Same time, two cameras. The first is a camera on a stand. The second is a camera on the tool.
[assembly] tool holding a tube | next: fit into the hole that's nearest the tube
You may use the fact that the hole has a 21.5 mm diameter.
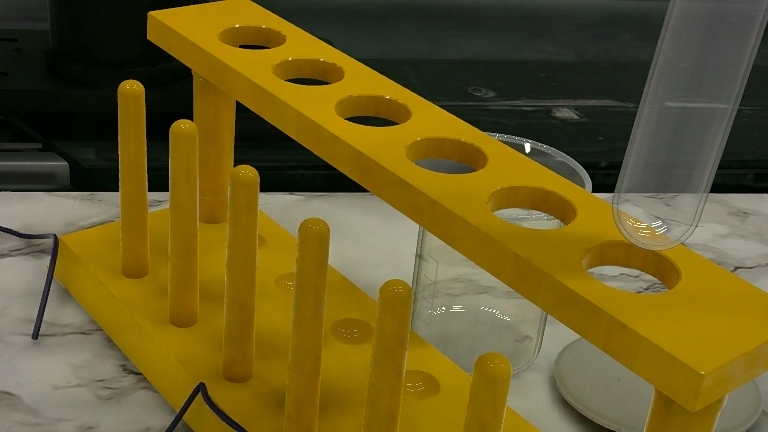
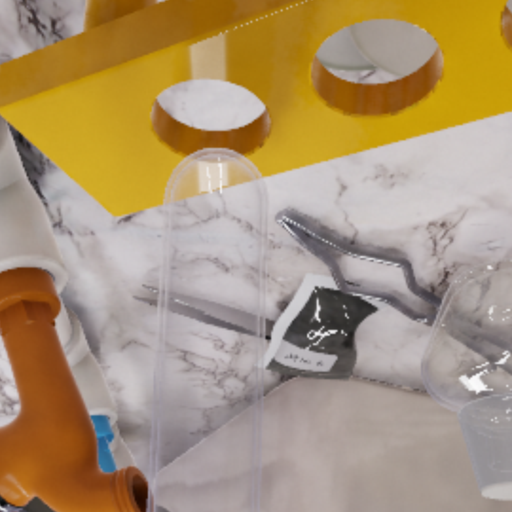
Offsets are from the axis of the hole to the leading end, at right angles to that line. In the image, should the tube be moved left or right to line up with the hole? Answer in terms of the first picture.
Left
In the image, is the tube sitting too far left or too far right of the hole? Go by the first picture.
Right
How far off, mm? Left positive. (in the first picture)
-1.8 mm
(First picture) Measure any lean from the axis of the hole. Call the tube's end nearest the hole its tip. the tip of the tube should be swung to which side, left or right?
right
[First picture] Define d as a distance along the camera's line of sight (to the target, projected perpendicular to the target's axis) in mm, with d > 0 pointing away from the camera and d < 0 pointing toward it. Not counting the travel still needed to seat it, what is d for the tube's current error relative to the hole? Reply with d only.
3.0
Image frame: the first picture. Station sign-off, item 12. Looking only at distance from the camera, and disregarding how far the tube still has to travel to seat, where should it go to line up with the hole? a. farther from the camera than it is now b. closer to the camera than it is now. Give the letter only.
b
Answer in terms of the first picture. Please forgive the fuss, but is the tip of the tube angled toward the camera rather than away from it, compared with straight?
Yes
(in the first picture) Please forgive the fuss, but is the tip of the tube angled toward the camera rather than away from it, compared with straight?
Yes
